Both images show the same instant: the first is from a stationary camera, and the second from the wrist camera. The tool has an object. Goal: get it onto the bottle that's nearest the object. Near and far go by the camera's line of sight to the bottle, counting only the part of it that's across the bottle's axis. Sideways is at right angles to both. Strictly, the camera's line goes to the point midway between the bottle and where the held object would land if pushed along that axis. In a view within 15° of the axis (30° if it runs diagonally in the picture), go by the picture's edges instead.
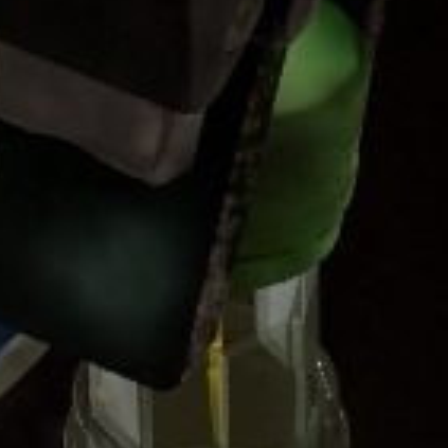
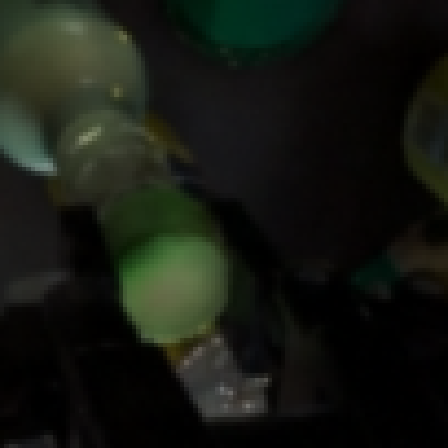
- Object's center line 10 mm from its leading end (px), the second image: (162, 267)
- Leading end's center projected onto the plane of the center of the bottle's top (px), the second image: (139, 221)

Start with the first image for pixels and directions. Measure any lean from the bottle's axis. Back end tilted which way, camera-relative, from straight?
Away from the camera.

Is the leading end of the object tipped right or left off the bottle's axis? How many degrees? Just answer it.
9° left

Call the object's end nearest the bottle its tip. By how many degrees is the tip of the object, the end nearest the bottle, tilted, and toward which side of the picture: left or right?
9° to the left
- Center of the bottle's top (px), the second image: (140, 220)
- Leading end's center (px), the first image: (197, 204)
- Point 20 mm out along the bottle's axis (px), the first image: (197, 105)
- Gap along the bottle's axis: 8.5 mm
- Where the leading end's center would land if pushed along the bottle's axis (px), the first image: (199, 278)
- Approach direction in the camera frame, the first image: [0.04, 0.74, 0.67]
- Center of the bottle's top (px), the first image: (202, 281)
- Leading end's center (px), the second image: (151, 243)
